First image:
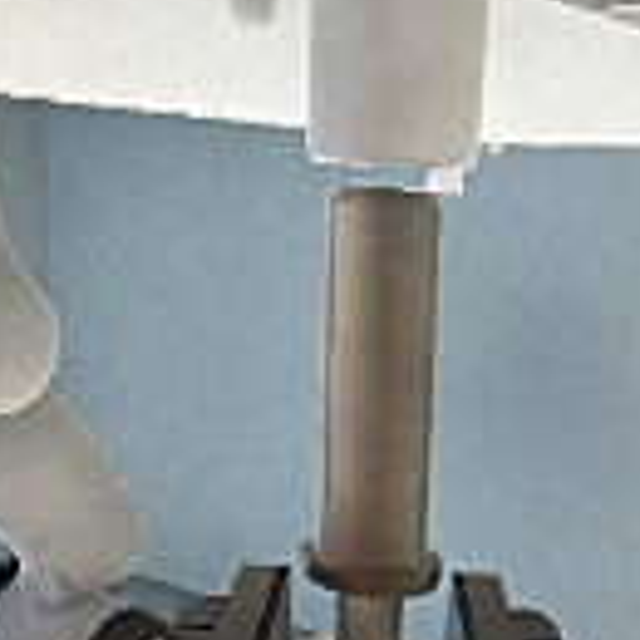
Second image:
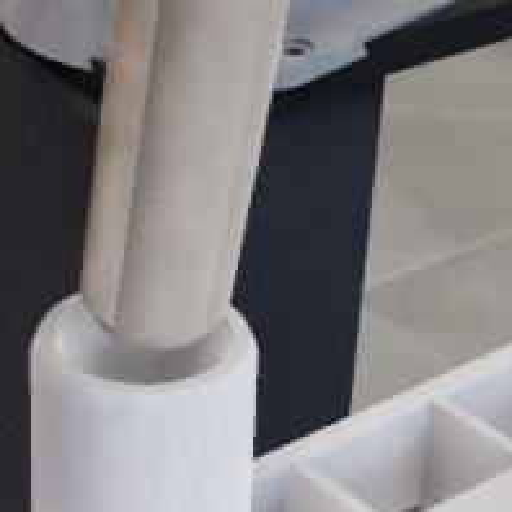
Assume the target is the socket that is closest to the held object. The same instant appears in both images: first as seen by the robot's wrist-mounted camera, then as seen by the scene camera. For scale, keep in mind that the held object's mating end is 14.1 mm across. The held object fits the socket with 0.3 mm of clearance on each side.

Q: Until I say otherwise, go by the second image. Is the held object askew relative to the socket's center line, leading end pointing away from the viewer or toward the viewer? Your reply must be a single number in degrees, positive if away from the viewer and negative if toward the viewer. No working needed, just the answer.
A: 1

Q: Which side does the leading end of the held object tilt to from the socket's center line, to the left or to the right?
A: left

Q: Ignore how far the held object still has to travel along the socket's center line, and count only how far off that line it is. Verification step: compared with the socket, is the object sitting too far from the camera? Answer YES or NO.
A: NO

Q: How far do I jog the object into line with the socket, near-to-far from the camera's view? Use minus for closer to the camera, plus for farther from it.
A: +0.7 mm

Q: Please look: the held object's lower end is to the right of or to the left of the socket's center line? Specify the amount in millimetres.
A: right, 0.3 mm

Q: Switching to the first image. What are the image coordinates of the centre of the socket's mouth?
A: (392, 164)

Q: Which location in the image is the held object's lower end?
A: (385, 183)

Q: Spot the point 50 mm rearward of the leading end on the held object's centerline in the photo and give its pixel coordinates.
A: (358, 568)

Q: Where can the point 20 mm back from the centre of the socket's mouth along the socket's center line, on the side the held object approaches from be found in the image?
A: (384, 333)

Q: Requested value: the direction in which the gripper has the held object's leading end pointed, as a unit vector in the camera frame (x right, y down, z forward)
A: [0.07, -0.95, -0.31]

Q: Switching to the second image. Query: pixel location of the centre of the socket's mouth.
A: (143, 334)

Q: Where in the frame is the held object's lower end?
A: (147, 316)

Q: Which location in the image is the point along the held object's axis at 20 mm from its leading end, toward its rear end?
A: (178, 105)

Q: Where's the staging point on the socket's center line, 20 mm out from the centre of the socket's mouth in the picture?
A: (147, 123)

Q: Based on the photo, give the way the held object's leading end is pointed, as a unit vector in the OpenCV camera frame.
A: [-0.09, 0.76, 0.65]

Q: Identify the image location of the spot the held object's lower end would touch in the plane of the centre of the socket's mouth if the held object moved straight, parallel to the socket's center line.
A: (147, 338)

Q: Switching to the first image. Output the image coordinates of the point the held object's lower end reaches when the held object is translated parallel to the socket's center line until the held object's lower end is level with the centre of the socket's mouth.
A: (386, 164)

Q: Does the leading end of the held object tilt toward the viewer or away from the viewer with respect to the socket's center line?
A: toward

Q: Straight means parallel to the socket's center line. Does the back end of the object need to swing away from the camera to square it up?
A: No

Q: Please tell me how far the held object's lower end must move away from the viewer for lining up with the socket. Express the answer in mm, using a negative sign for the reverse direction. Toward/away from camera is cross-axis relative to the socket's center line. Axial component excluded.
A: -0.3
